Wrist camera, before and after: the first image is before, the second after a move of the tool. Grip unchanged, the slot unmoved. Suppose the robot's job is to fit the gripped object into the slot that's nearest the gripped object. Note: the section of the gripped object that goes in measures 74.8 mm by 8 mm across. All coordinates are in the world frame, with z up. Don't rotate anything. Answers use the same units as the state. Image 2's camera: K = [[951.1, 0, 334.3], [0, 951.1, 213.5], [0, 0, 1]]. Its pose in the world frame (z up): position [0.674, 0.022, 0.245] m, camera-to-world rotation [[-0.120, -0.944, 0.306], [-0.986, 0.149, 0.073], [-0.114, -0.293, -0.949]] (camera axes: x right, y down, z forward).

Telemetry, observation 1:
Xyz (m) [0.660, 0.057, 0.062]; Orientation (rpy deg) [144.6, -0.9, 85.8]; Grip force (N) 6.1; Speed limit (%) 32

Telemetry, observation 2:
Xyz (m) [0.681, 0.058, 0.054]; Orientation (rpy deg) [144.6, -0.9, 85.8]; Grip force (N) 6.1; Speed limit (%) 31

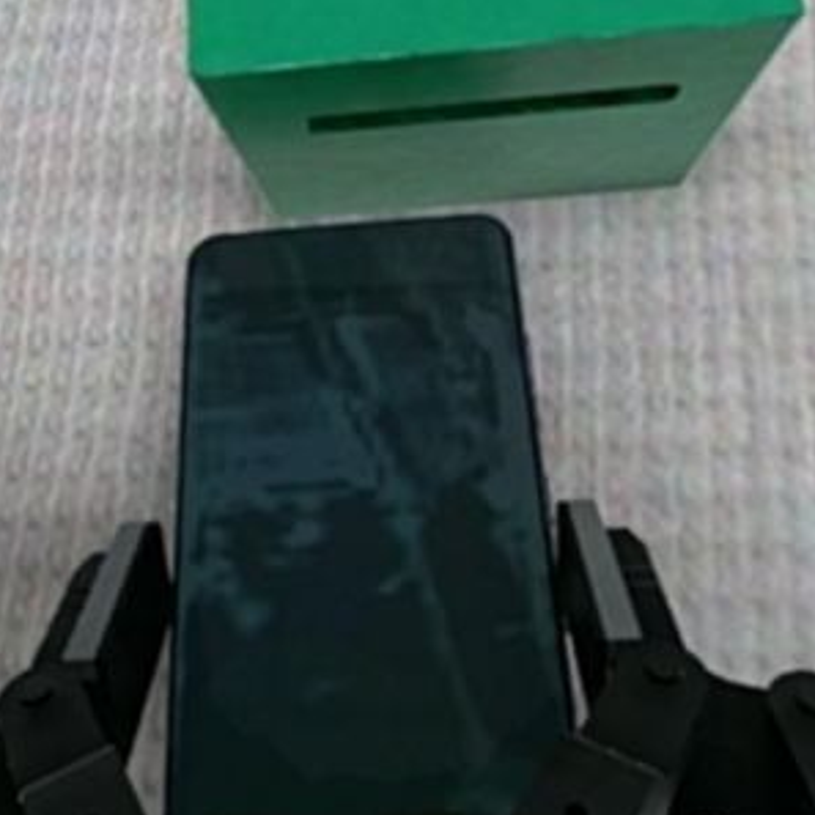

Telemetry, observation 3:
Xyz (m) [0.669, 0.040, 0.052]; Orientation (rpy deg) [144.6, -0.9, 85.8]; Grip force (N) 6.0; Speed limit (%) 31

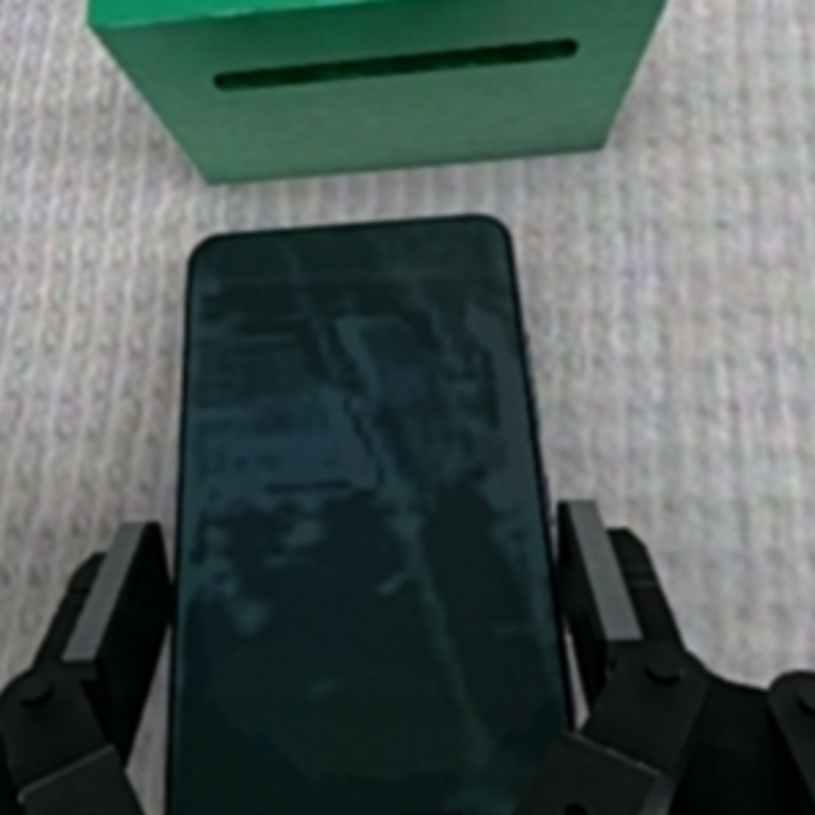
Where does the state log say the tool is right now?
[0.669, 0.040, 0.052]

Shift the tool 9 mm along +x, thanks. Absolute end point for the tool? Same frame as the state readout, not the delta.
[0.678, 0.040, 0.052]

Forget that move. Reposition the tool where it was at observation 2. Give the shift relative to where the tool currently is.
[0.012, 0.018, 0.002]
